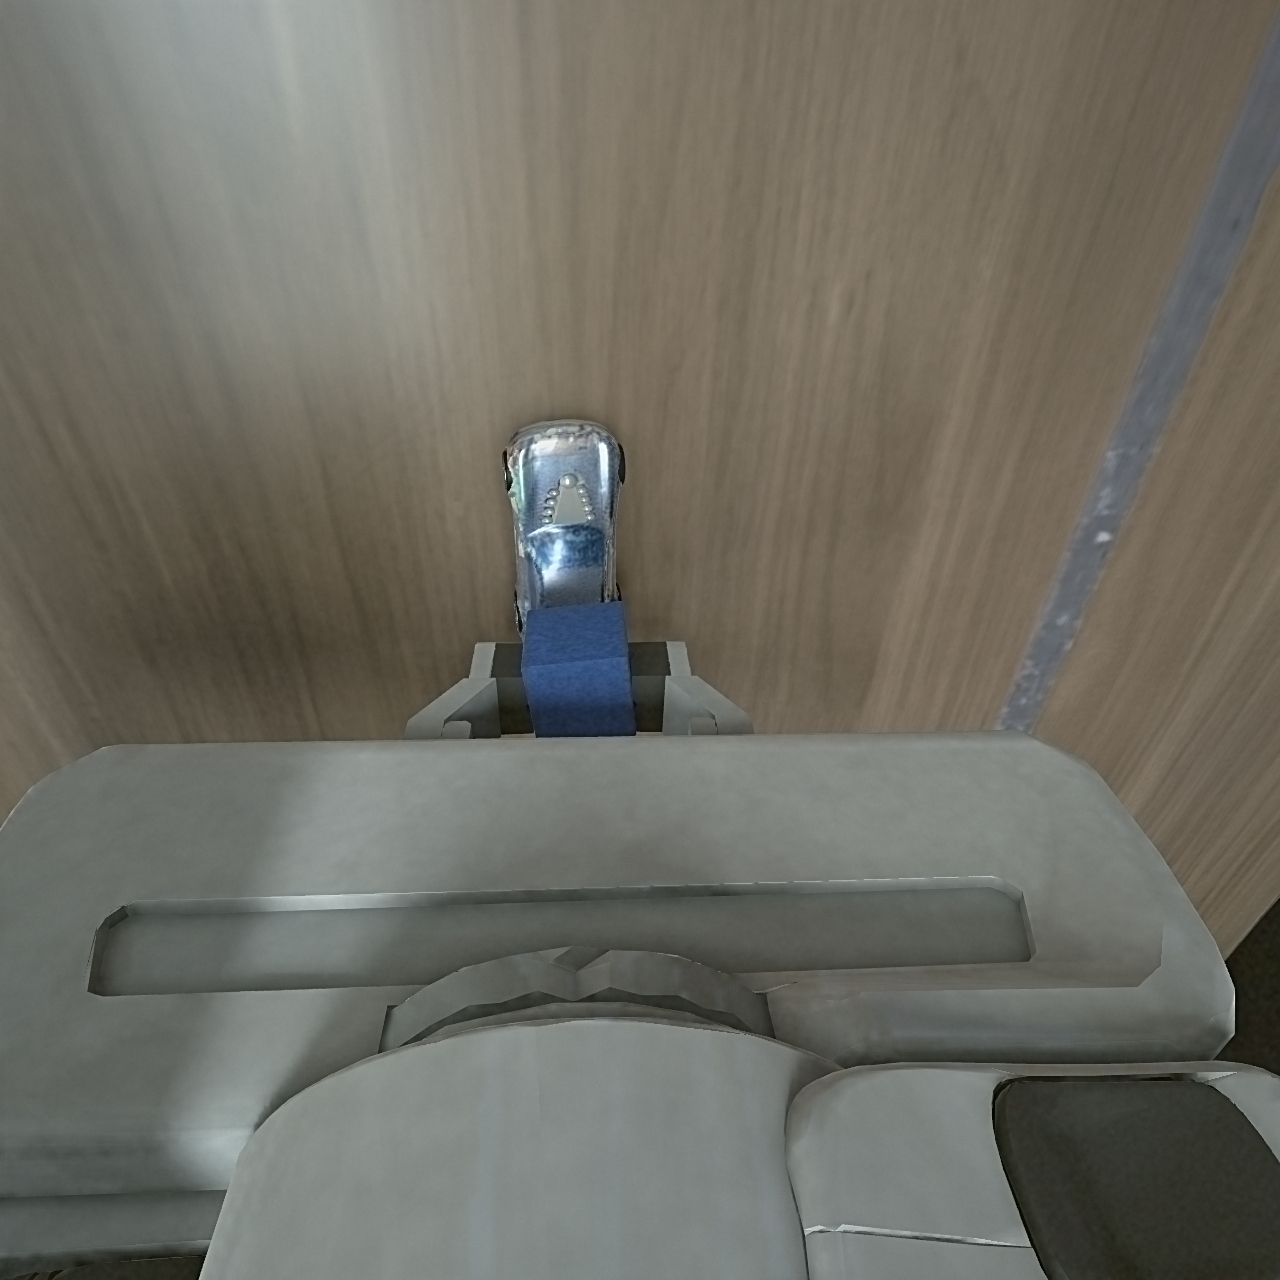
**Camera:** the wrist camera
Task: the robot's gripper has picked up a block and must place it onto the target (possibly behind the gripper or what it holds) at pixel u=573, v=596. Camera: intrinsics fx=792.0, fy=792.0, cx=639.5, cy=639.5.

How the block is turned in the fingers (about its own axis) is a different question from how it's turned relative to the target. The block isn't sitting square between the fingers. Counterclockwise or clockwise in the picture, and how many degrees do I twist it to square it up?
Clockwise, 7°
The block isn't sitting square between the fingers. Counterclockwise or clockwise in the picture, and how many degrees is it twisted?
Counterclockwise, 7°
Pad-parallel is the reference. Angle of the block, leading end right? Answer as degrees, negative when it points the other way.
0
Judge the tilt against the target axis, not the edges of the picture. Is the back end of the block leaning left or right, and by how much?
Left, 9°
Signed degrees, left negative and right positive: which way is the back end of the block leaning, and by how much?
-9°
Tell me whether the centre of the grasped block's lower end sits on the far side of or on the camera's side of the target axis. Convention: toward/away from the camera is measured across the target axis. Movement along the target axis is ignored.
Camera's side
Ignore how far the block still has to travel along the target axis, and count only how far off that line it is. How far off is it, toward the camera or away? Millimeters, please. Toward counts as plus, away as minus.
+2.4 mm
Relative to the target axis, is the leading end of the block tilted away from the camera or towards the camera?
Away
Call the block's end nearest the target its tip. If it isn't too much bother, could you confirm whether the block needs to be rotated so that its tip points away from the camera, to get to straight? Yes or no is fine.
No
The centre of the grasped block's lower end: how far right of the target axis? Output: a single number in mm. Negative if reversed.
-1.4
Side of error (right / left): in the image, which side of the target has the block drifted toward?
Left
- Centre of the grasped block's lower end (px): (581, 643)
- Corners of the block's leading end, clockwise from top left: (526, 609), (623, 599), (631, 675), (541, 684)
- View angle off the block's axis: 36 degrees
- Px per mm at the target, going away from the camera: 2.8
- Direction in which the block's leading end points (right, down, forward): [-0.06, -0.58, 0.81]
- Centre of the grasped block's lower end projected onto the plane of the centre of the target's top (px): (566, 590)
